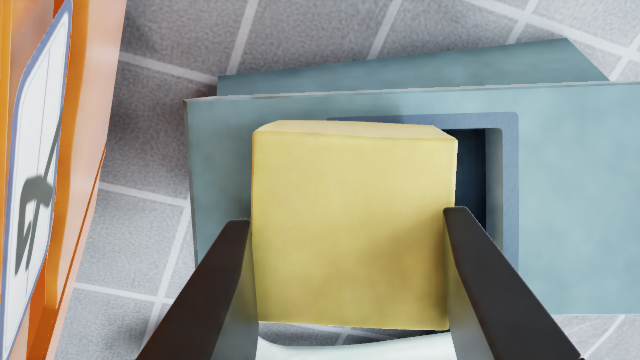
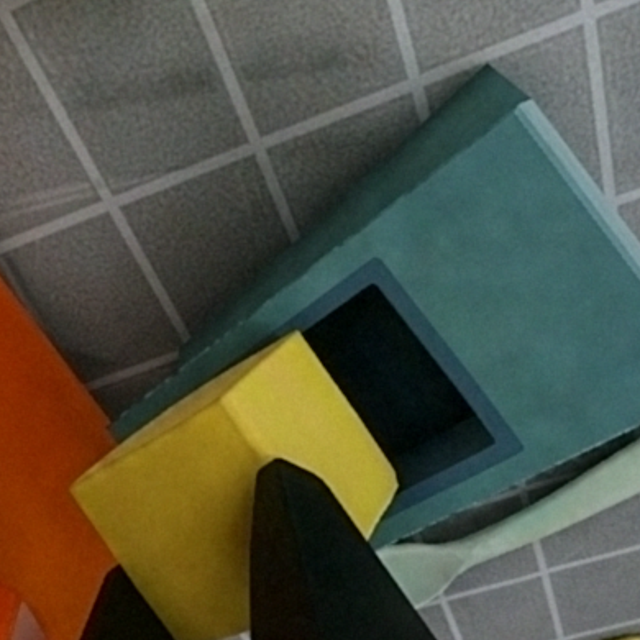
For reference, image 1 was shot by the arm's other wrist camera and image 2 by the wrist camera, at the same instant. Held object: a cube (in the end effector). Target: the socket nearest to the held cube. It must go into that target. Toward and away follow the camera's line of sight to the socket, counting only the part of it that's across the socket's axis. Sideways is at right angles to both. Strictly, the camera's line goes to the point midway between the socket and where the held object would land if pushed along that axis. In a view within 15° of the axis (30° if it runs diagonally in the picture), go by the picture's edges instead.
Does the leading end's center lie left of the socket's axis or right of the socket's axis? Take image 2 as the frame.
left
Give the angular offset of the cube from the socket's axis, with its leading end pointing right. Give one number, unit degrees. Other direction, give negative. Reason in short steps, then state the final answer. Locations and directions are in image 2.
Leading end at (279, 441)
30 mm back along its center line: (212, 527)
If it were straight, that would be at (208, 525)
The difference has a component of 3.5 px right
At about 6.38 px/mm, that's 3.5 / 6.38 = 0.5 mm
Its back end leans asin(0.5 / 30) = 1° that way, so its leading end points left
=> -1
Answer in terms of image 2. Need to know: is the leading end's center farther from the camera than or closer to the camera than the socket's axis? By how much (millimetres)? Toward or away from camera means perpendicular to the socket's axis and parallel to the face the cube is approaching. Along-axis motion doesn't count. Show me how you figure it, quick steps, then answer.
Image 2: leading end at (279, 441), socket at (358, 409)
Image 1: leading end at (352, 197), socket at (422, 207)
Let g be the gap along the axis, d the offset away from image 2's camera, and s the offset to the right in image 2
s ≈ -8.2 mm
In image 2 it looks 13.8 mm out along the axis: 0.49 g + 0.87 d + 0.05 s = 13.8
In image 1 it looks -13.5 mm across the axis (right is positive): -1.0 d - 0.06 s = -13.5
Solving: g = 4.2 mm, d = 14.0 mm
=> 14.0 mm farther
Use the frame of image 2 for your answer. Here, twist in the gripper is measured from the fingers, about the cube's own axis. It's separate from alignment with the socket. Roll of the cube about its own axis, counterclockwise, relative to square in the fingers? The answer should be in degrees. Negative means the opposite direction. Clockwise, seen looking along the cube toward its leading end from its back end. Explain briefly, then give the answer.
Across its leading end, its midline runs from (229, 368) to (328, 513)
Square in the fingers, that would run from (223, 373) to (335, 509)
So it's rolled about 6° clockwise
=> -6
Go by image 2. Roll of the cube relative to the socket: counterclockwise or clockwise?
clockwise
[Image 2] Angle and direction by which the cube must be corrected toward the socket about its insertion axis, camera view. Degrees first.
4° counterclockwise
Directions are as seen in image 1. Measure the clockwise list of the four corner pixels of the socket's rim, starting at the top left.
(341, 132), (503, 126), (502, 282), (346, 284)
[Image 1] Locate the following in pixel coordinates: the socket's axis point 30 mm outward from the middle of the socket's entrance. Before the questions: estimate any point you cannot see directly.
(436, 241)
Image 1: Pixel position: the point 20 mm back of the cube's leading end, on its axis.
(351, 218)
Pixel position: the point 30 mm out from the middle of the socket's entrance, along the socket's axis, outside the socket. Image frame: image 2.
(303, 489)
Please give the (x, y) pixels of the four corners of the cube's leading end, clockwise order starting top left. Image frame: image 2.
(168, 406), (299, 326), (402, 480), (261, 542)
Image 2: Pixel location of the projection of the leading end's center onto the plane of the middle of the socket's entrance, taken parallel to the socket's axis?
(286, 432)
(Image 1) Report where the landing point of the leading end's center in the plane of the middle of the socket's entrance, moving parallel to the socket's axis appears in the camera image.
(353, 194)
